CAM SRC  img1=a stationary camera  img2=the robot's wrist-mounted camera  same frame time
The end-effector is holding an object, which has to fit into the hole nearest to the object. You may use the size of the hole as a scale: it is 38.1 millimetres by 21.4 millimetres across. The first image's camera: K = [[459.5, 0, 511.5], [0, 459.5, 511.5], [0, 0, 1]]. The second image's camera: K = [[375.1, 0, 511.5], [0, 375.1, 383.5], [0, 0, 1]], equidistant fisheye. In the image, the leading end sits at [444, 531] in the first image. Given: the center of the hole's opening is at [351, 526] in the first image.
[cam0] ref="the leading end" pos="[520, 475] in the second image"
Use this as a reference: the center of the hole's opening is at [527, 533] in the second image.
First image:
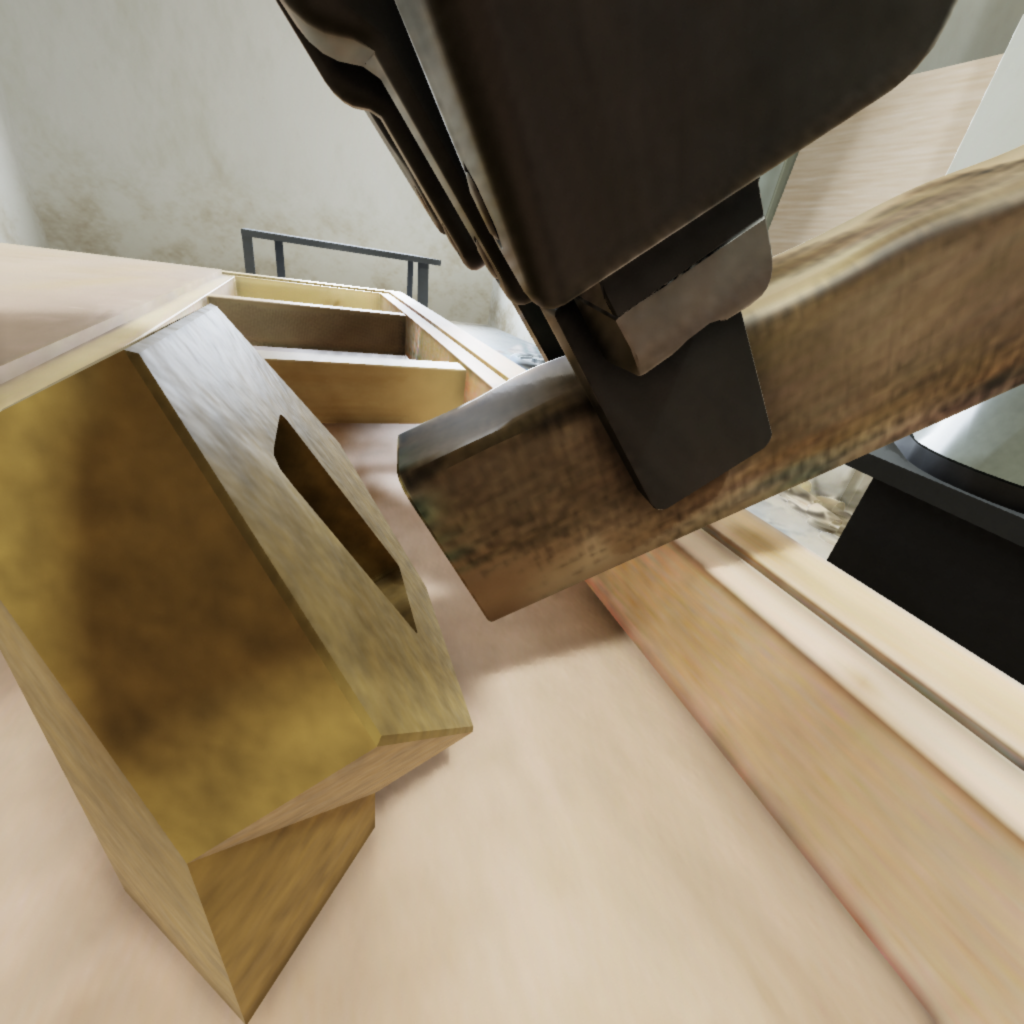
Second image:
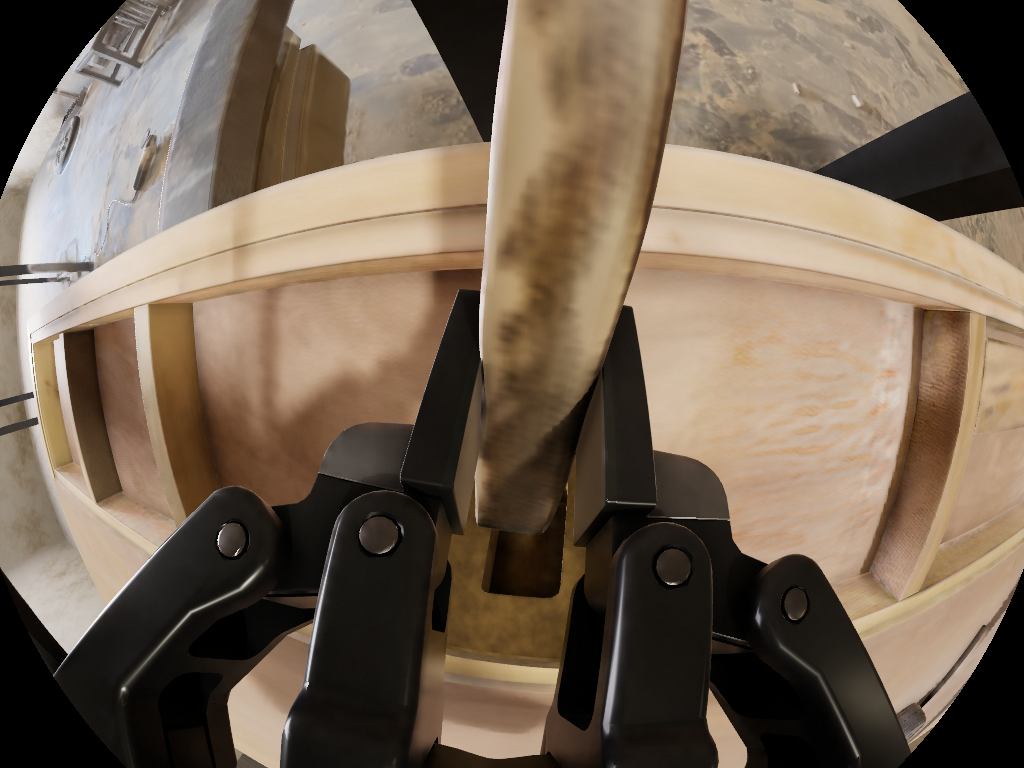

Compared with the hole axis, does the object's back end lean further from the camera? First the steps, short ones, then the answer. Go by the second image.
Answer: If it were straight, the object would be seen about 35° from end-on
It's seen about 34° from end-on
Its back end leans 35 - 34 = 1° nearer to the camera, so its leading end points further from the camera
Answer: no
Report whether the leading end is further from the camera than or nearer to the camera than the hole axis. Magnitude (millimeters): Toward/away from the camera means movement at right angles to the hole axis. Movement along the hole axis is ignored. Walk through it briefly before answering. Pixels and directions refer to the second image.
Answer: The second image: leading end at [520, 475], hole at [527, 533]
The first image: leading end at [444, 531], hole at [351, 526]
Let g be the gap along the axis, d the offset away from the second image's camera, and s the offset to the right in the second image
s ≈ -0.4 mm
In the second image it looks 16.5 mm out along the axis: 0.44 g + 0.9 d = 16.5
In the first image it looks 13.9 mm out along the axis: 0.98 g + 0.14 d - 0.17 s = 13.9
Solving: g = 12.4 mm, d = 12.3 mm
Answer: further, 12.3 mm
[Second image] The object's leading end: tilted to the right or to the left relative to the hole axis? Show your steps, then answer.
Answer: Leading end at [520, 475]
50 mm back along its center line: [547, 322]
If it were straight, that would be at [503, 318]
The difference has a component of 43.8 px to the right
At about 5.36 px/mm, that's 43.8 / 5.36 = 8.2 mm
Its back end leans asin(8.2 / 50) = 9° that way, so its leading end points to the left
Answer: left
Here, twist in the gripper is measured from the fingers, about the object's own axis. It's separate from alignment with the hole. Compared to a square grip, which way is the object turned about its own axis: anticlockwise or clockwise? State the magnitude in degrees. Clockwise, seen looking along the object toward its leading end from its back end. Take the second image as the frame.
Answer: clockwise, 3°
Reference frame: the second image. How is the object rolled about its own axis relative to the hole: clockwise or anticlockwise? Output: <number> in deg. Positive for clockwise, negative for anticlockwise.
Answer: 0
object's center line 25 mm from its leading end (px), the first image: [564, 475]
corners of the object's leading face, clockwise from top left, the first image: [395, 431], [476, 562], [490, 624], [395, 482]
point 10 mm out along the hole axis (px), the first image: [404, 496]
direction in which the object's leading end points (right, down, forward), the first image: [-0.91, 0.42, 0.05]
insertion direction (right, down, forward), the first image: [-0.86, 0.50, -0.09]
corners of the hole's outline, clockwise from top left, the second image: [500, 477], [568, 481], [560, 599], [479, 591]
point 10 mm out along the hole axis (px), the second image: [525, 517]
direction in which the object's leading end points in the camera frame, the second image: [-0.09, 0.74, 0.67]
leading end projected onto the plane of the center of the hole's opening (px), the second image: [522, 498]
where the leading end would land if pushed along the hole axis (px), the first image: [386, 564]
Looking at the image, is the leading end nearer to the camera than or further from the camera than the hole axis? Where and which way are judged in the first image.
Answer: further
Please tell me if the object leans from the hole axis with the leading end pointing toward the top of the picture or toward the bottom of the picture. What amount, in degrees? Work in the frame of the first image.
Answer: up, 5°
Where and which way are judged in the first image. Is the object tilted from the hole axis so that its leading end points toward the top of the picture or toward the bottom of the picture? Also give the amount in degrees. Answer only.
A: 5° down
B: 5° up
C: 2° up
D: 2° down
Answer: B
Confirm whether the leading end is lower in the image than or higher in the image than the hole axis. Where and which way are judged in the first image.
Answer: lower
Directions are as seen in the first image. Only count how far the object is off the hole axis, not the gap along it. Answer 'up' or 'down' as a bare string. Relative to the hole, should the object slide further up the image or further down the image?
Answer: up
